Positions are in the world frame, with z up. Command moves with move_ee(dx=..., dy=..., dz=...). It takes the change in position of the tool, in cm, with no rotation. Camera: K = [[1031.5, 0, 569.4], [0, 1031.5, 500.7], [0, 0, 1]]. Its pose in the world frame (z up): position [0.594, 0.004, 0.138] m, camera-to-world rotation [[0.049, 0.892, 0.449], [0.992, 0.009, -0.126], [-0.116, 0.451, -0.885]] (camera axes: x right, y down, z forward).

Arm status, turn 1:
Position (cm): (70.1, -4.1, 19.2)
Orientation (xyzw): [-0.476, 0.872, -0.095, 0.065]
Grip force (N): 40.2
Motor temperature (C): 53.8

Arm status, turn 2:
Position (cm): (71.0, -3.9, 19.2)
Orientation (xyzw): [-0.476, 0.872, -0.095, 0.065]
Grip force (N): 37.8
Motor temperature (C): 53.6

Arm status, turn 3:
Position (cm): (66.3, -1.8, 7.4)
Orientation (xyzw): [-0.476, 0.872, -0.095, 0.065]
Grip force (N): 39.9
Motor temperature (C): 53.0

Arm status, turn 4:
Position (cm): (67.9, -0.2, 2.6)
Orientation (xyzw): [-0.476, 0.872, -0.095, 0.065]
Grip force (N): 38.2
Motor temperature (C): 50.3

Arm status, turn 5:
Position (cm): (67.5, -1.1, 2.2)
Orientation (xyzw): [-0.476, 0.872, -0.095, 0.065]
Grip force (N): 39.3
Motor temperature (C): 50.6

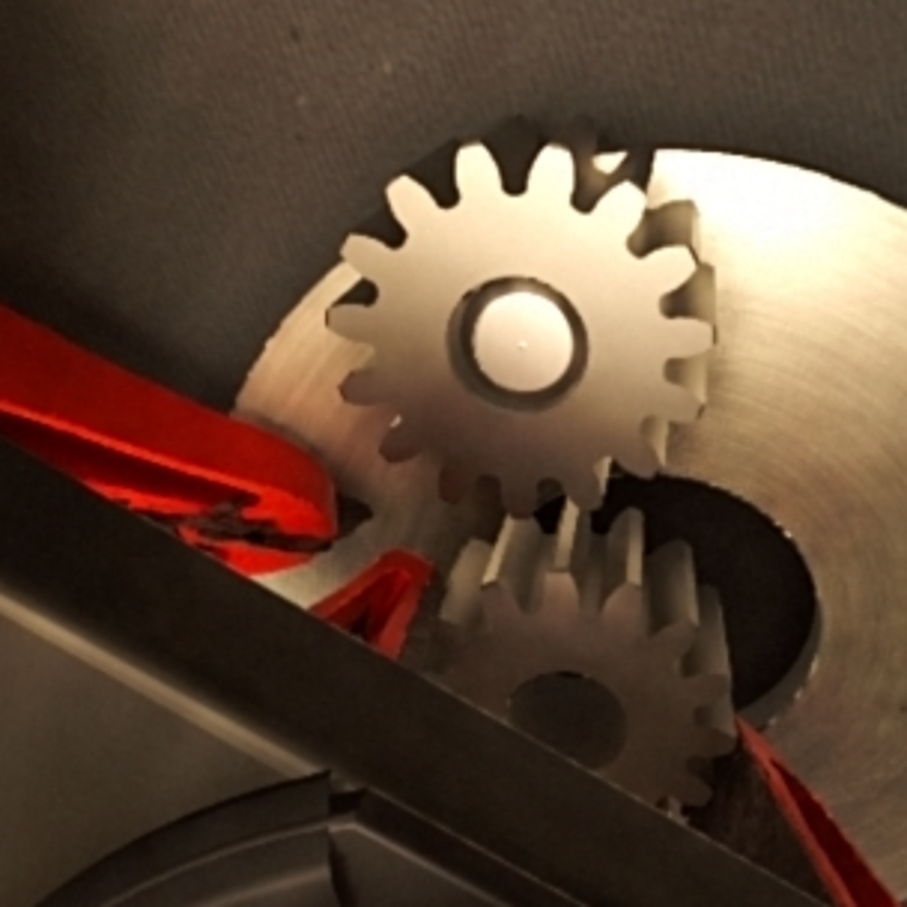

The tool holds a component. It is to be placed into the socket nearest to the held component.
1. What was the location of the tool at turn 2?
(71.0, -3.9, 19.2)

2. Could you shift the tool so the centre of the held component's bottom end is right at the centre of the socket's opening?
move_ee(dx=0.2, dy=1.0, dz=-0.4)
